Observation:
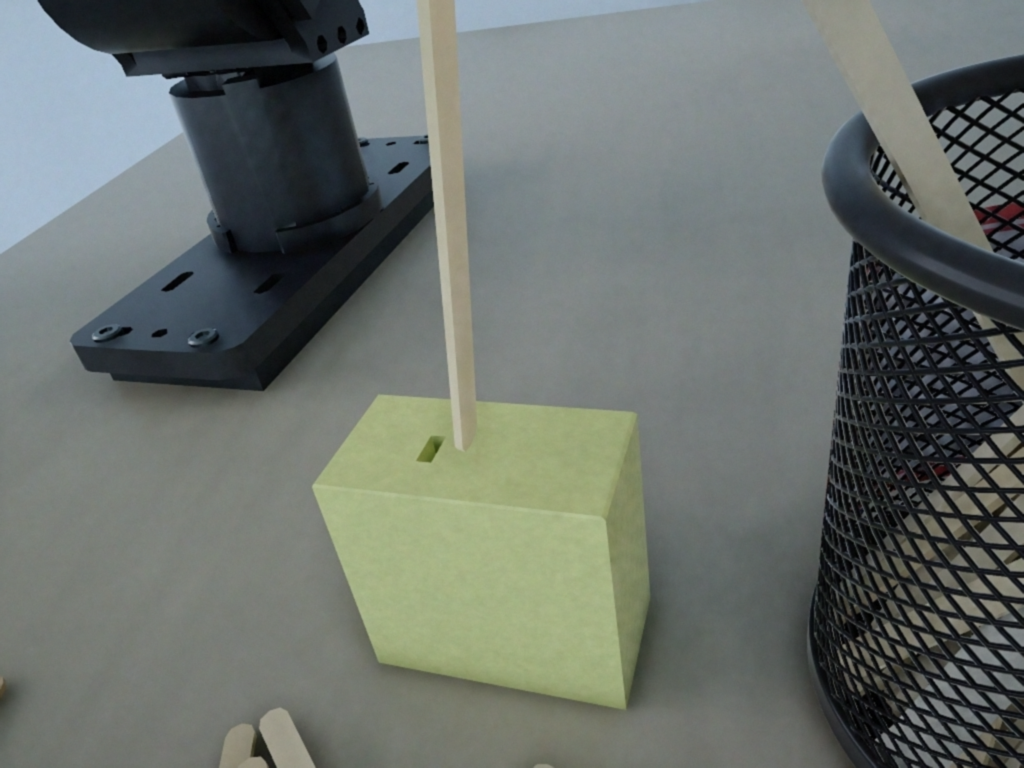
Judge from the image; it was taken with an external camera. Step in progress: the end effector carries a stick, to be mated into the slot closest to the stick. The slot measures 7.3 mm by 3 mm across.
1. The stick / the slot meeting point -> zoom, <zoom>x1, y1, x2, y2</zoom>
<zoom>350, 260, 650, 560</zoom>
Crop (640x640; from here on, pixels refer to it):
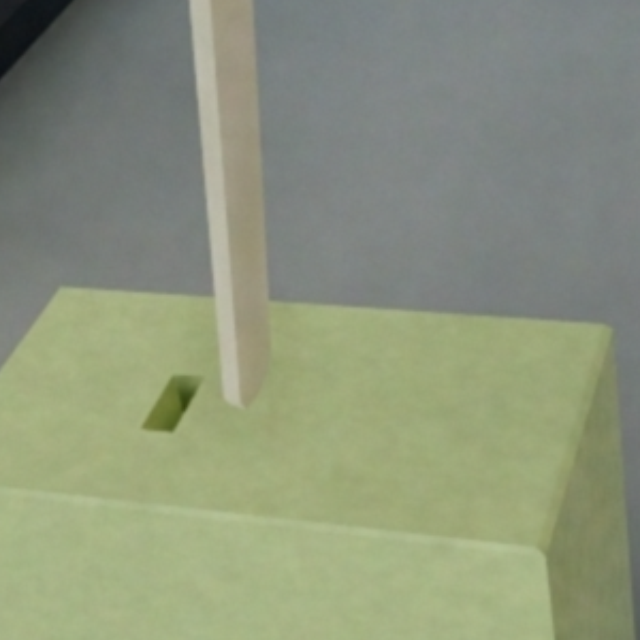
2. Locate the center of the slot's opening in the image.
(173, 402)
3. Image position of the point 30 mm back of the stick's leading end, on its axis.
(228, 99)
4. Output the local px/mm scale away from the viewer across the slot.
7.3
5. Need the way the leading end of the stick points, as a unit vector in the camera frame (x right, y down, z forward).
[0.00, 0.70, 0.72]
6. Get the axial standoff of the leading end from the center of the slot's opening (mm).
5 mm
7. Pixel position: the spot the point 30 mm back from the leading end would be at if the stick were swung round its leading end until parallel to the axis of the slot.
(172, 54)
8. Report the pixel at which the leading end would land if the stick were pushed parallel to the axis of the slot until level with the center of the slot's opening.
(260, 444)
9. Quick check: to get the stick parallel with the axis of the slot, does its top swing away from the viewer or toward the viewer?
Away
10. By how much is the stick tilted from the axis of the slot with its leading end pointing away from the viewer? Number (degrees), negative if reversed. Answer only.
13
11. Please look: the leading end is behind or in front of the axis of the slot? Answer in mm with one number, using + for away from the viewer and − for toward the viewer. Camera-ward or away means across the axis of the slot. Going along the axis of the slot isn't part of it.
-8
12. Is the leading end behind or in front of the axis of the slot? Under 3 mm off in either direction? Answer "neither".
In front
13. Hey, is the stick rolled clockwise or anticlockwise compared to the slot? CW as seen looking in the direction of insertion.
Clockwise
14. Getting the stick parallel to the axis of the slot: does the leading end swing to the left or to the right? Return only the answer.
Right
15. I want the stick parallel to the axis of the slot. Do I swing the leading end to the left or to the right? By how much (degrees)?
Right, 5°
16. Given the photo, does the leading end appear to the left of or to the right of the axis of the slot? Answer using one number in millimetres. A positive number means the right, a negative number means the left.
6
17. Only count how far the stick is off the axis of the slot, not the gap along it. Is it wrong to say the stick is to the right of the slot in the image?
No
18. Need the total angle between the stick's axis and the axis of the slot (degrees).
14°
